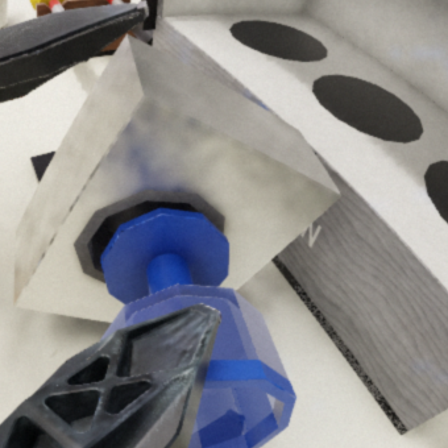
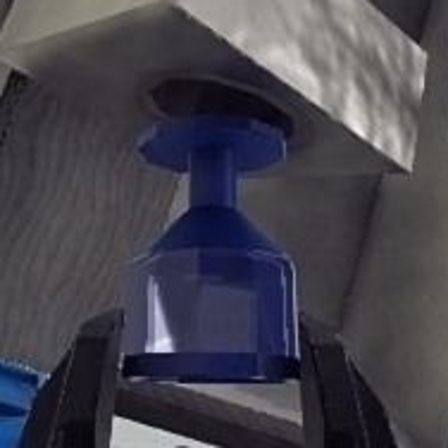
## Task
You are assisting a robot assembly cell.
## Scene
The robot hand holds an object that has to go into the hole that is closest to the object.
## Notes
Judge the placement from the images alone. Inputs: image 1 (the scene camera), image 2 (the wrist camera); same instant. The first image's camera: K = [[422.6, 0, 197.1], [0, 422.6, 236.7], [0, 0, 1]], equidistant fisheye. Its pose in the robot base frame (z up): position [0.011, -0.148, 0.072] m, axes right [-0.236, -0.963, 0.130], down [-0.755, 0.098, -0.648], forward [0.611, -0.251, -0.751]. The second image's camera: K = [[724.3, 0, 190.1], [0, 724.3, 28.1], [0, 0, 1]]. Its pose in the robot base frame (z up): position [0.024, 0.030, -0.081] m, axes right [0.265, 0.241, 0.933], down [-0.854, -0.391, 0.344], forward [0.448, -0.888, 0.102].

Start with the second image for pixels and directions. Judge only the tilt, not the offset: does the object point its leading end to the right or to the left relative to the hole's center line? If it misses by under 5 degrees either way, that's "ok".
Left
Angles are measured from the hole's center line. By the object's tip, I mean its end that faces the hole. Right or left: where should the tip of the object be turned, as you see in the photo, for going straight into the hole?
right
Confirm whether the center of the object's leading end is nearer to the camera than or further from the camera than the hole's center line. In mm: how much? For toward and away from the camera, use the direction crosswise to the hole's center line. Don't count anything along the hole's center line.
Further, 3.5 mm
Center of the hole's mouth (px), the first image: (151, 246)
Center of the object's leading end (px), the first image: (165, 262)
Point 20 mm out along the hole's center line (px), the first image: (162, 294)
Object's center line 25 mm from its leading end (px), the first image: (177, 315)
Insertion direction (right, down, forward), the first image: [-0.24, -0.76, 0.61]
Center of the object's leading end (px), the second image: (212, 140)
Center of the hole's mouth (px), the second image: (221, 113)
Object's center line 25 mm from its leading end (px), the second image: (212, 226)
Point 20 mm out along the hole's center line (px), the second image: (204, 177)
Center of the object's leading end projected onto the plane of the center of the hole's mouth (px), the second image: (219, 117)
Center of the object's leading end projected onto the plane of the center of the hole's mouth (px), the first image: (161, 244)
